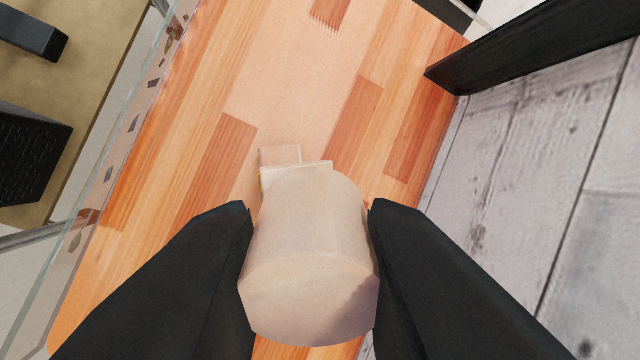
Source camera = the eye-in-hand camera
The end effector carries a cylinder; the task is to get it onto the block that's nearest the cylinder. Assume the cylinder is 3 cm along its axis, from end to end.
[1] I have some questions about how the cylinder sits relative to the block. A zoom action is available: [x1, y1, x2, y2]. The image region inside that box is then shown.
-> [210, 110, 460, 360]
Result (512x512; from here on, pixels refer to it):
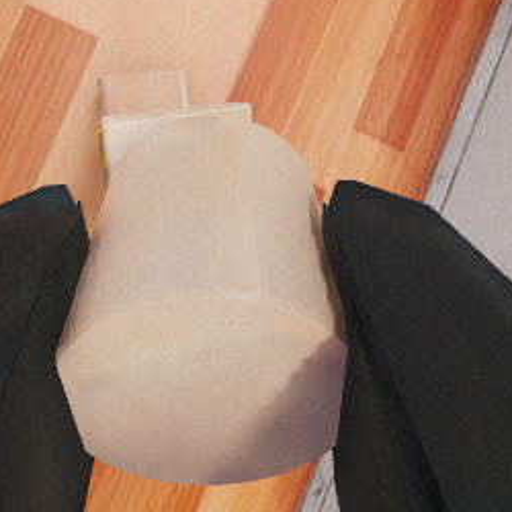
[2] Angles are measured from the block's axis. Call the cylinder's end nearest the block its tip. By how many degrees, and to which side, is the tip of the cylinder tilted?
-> 11° to the right
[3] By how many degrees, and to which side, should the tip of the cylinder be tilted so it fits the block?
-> 11° to the left
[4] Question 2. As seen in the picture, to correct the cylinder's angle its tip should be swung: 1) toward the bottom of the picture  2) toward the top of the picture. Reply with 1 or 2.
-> 1
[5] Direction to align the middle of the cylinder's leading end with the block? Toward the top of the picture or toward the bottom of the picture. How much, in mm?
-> Down, 0.5 mm
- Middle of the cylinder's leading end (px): (211, 203)
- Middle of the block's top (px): (186, 183)
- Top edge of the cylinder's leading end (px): (210, 112)
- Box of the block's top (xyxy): [98, 101, 265, 269]
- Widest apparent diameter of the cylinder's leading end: 204 px
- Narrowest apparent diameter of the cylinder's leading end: 164 px
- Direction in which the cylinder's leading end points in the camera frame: [-0.01, -0.51, 0.86]
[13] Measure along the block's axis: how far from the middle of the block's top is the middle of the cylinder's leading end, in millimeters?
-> Hard to tell when looking along the axis: about 25 to 36 mm. A look from the side would help.
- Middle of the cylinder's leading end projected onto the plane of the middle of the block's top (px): (184, 180)
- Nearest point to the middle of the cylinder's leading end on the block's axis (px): (213, 206)
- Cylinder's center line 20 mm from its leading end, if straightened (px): (249, 235)
